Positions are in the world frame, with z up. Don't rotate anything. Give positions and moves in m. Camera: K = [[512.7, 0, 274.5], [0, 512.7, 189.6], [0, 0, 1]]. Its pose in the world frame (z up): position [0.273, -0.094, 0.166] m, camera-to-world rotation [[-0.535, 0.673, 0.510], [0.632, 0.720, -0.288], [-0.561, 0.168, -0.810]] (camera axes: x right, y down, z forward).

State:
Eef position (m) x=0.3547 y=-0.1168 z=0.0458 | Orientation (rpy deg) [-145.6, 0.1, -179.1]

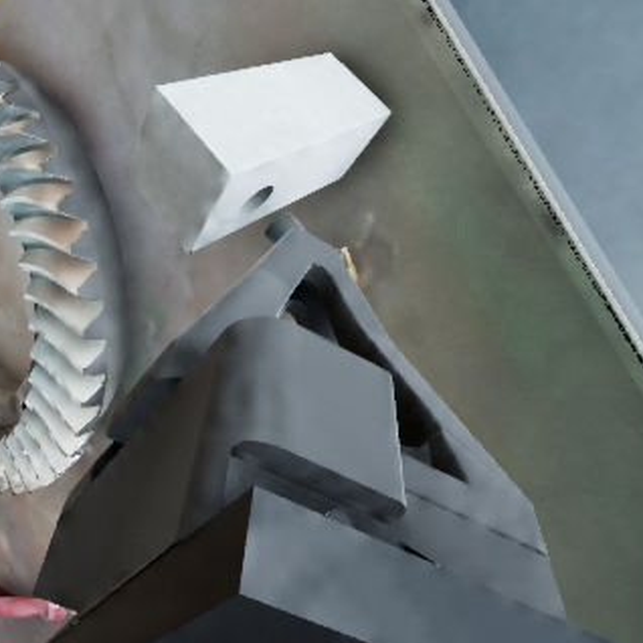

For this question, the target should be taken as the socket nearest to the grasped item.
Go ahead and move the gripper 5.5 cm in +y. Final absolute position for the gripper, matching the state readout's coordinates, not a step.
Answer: x=0.3547 y=-0.0618 z=0.0458
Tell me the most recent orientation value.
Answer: [-145.6, 0.1, -179.1]
